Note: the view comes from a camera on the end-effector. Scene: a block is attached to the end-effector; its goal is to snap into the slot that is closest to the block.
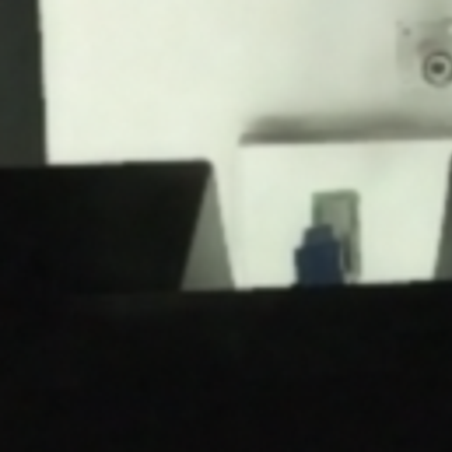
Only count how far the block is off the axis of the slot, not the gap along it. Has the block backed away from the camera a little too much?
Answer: No
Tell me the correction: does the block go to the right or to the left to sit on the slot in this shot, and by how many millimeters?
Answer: To the right, 3 millimeters
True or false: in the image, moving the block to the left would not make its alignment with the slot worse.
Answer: False
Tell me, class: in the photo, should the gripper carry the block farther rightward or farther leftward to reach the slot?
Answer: It should carry it farther rightward.
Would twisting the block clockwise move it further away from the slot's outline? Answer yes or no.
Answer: No
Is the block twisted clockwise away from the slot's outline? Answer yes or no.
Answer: No
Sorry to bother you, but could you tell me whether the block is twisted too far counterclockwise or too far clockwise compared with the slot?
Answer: Counterclockwise
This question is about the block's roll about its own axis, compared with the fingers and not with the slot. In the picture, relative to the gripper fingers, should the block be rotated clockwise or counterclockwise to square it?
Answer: It should be rotated clockwise.
